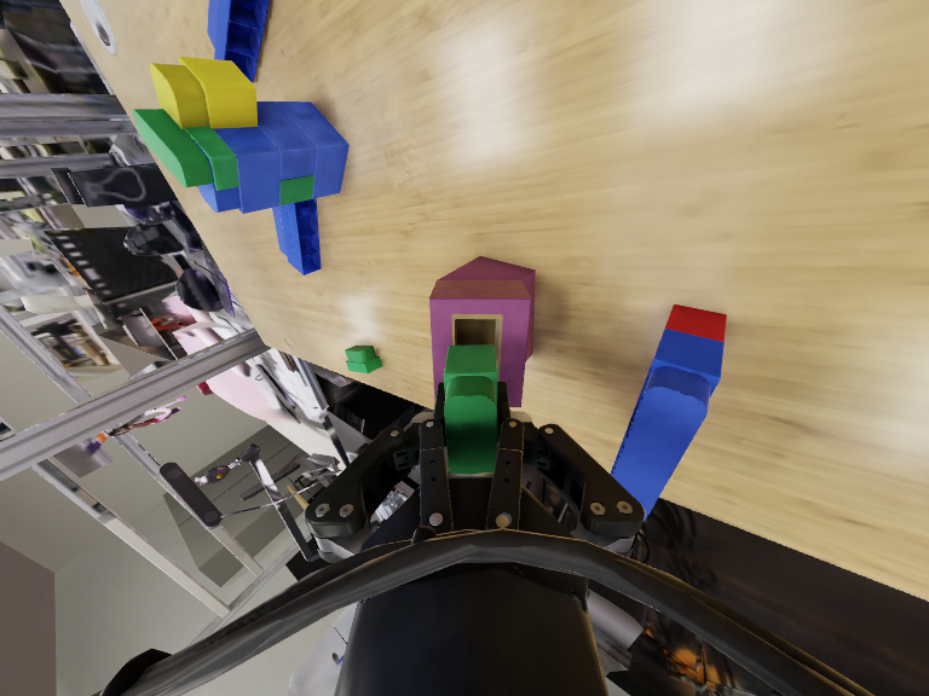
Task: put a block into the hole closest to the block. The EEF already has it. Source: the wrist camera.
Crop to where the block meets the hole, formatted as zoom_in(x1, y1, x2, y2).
zoom_in(350, 250, 560, 460)
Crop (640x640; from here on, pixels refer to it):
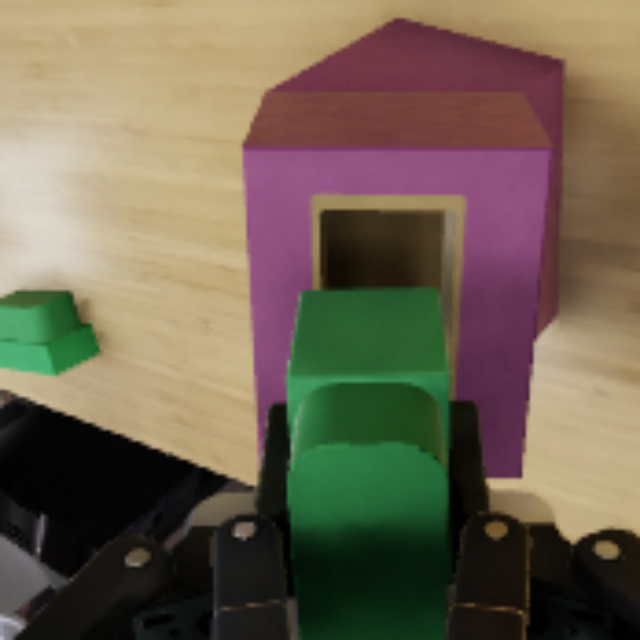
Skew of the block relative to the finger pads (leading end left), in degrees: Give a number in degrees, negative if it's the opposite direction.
0
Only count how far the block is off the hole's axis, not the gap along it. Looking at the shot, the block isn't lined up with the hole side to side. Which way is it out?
Left
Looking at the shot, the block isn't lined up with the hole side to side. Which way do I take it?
Right
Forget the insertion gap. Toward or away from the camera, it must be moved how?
Toward the camera
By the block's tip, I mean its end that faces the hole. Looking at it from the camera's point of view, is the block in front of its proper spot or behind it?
behind
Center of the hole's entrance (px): (385, 330)
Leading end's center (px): (372, 407)
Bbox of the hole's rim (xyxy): [319, 209, 456, 438]
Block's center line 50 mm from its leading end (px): (370, 549)
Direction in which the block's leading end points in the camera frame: [0.03, -0.44, 0.90]
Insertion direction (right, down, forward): [0.02, -0.44, 0.90]
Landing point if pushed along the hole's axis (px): (372, 373)
